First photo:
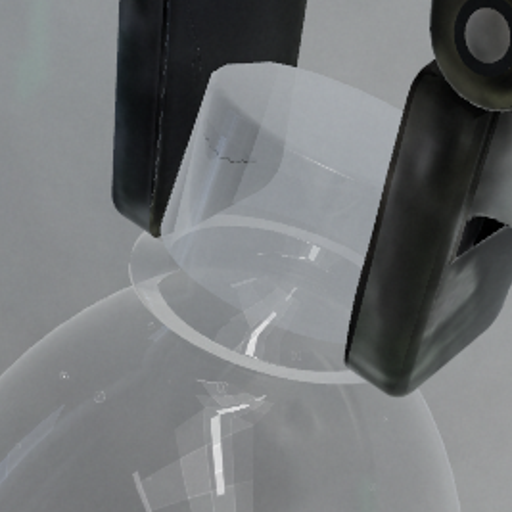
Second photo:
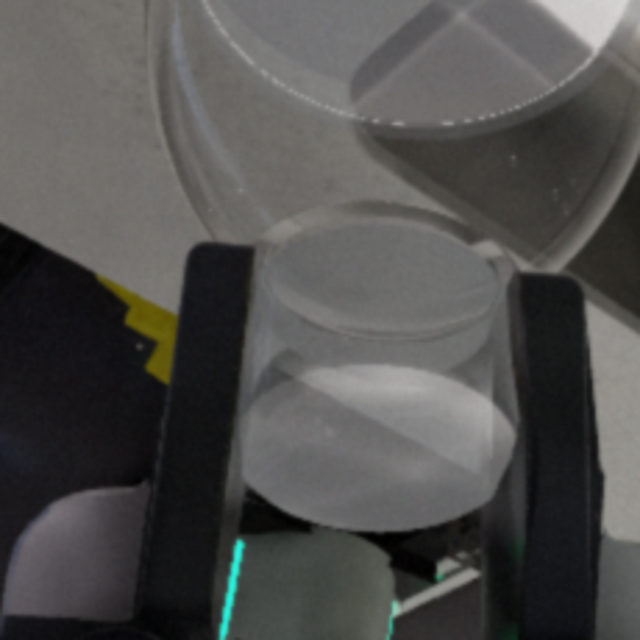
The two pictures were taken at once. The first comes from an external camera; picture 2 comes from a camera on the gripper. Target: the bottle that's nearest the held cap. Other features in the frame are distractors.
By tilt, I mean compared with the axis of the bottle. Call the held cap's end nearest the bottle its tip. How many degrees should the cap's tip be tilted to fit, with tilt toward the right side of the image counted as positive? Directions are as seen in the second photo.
3°

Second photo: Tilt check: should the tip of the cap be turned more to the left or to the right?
right

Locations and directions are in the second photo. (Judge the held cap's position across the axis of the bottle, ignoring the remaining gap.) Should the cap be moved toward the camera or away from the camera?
away from the camera

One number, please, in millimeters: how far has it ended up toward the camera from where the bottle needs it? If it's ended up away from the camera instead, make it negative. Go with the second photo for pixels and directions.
+1 mm

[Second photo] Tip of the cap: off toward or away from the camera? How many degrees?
Away, 5°

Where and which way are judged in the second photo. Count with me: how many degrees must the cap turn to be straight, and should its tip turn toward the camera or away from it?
5 degrees, toward the camera.
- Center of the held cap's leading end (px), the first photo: x=293, y=270
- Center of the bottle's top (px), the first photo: x=285, y=284
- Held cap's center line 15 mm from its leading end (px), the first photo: x=341, y=148
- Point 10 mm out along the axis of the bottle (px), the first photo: x=308, y=203
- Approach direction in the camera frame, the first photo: [-0.34, 0.79, 0.51]
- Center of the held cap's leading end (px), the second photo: x=378, y=321
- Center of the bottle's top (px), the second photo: x=378, y=313
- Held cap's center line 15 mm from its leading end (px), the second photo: x=376, y=432
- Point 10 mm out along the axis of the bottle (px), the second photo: x=371, y=388
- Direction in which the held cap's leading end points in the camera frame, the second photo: [0.01, -0.69, 0.72]
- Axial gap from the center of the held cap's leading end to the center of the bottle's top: 0.002 m
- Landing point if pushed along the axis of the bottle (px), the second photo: x=380, y=309
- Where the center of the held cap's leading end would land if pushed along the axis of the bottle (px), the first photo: x=289, y=282
